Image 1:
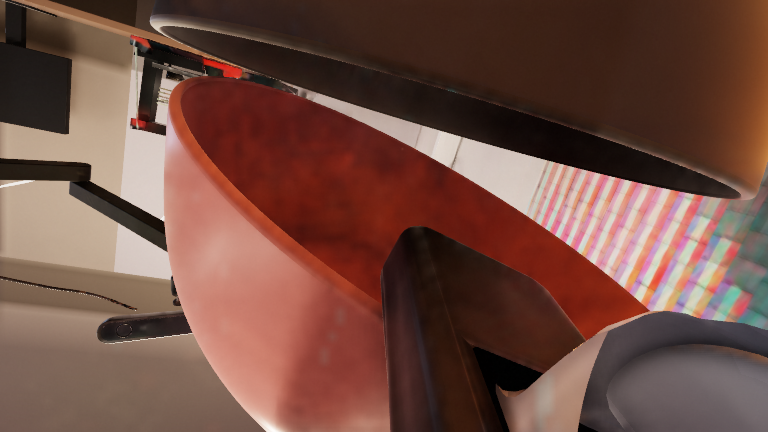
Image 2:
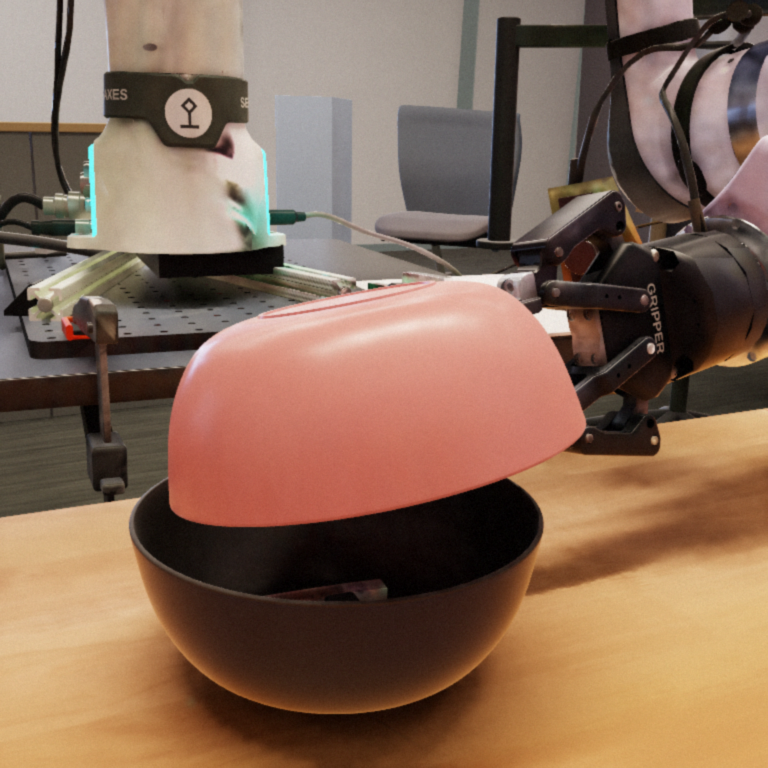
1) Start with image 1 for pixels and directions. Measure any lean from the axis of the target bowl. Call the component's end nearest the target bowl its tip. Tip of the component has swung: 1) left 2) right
2
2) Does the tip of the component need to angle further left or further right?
Further left
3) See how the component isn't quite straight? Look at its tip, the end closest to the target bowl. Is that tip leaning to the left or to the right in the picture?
Right
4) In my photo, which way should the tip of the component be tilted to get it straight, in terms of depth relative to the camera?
Away from the camera
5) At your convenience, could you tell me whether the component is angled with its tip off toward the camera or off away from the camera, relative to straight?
Toward
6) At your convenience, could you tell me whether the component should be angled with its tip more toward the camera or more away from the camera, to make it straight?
Away
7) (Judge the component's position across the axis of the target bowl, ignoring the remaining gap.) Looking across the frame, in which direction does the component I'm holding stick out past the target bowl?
To the right.
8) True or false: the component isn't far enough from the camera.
True
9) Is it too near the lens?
Yes
